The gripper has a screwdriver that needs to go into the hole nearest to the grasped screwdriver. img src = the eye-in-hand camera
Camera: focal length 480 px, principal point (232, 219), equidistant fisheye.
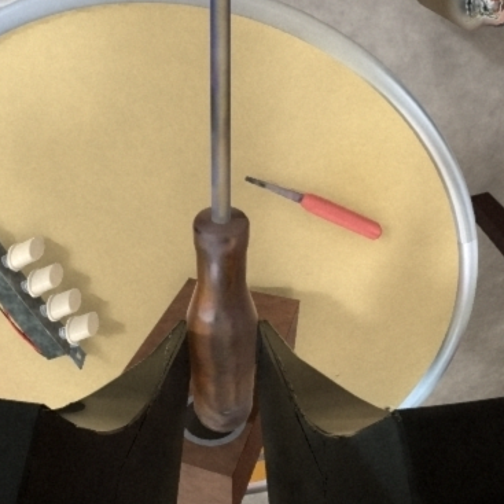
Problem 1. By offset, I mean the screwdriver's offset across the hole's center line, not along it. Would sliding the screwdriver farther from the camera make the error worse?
No
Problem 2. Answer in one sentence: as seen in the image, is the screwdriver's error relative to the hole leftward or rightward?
Its error is rightward.
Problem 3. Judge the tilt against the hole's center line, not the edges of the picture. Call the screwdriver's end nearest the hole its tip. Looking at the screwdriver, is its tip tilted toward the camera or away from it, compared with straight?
away
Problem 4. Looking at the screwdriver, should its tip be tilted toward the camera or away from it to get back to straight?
toward
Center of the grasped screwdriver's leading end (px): (223, 413)
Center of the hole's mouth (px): (211, 417)
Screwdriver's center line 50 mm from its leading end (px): (222, 318)
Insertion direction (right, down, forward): [-0.01, 0.87, 0.48]
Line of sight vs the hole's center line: 37°
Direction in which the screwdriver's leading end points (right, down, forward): [-0.01, 0.84, 0.54]
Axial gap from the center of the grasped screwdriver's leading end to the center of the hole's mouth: 4.9 mm
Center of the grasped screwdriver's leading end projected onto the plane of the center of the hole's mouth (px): (223, 421)
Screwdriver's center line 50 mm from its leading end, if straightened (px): (222, 310)
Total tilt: 4°
